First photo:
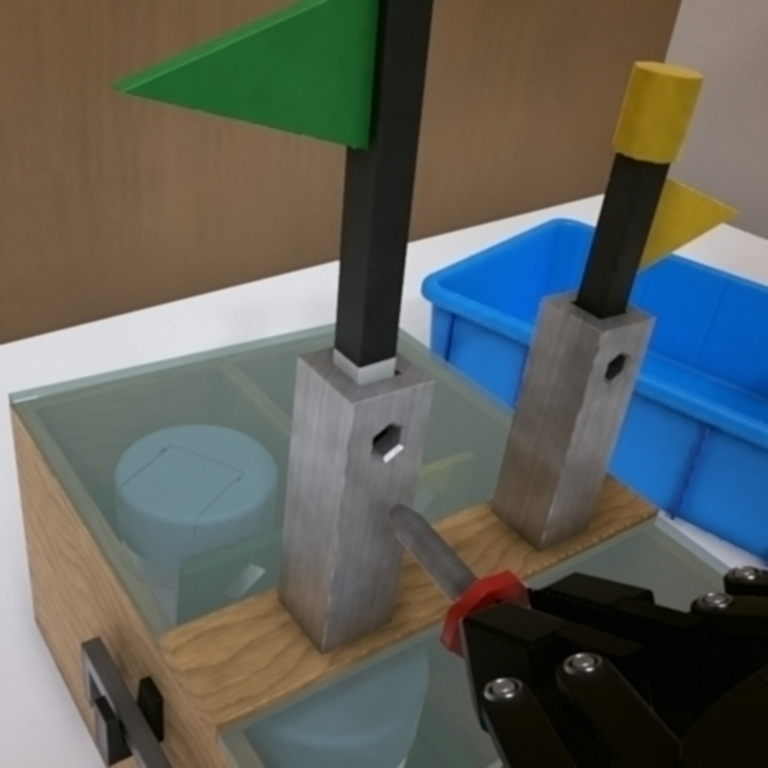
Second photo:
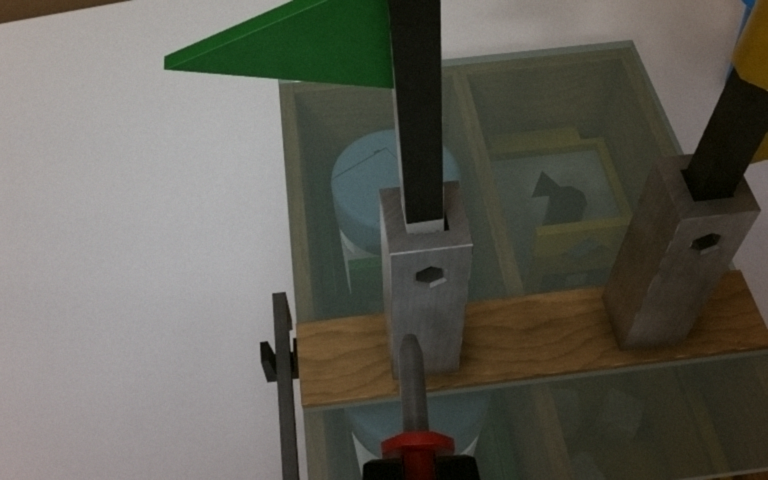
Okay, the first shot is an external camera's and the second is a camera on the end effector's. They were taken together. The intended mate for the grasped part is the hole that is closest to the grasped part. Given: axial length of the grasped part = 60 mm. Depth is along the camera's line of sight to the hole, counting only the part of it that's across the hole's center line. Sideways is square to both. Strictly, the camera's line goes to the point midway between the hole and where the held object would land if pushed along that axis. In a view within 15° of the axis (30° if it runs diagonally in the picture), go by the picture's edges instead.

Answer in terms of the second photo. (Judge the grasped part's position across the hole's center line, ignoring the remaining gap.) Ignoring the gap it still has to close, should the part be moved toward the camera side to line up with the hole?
Yes
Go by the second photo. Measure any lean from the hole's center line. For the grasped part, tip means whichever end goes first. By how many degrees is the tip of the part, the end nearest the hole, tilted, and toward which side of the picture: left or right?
5° to the right
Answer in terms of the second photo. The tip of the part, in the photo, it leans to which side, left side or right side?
right
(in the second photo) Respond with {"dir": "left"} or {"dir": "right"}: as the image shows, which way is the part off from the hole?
{"dir": "left"}
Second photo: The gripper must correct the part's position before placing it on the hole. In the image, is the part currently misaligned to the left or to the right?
To the left
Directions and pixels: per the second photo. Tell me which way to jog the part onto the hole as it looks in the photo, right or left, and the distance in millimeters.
Right, 7.6 millimeters
